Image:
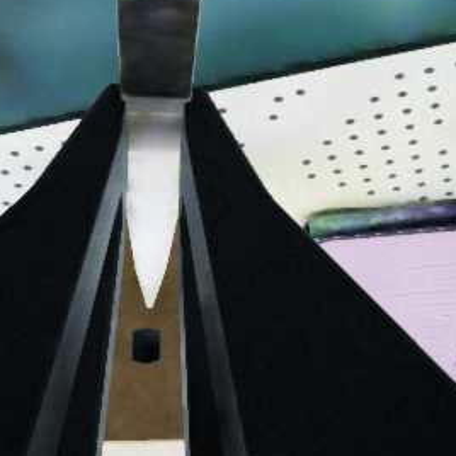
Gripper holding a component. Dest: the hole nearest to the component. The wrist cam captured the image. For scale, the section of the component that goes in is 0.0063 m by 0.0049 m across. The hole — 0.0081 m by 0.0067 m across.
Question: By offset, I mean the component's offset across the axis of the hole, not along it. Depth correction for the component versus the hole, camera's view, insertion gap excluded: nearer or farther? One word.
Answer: nearer
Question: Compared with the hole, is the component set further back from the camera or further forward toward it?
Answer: Further back
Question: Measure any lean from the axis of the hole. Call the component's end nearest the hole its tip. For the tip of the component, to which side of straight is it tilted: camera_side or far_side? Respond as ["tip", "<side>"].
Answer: ["tip", "far_side"]
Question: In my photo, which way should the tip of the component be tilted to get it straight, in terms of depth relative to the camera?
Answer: Toward the camera
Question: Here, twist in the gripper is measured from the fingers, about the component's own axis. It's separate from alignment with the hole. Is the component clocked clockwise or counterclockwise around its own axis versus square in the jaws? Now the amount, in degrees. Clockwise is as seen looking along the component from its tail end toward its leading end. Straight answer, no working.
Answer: 0°
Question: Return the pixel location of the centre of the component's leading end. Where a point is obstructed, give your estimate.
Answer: (150, 293)
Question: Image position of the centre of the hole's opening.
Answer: (146, 345)
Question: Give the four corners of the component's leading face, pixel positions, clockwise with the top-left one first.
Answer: (147, 280), (153, 280), (152, 307), (146, 307)
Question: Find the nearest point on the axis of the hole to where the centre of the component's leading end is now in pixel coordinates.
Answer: (147, 325)
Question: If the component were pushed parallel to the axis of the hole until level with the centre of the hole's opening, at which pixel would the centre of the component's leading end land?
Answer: (149, 314)
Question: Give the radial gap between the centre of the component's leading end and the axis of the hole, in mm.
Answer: 7.6 mm
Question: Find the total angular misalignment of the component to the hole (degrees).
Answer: 9°
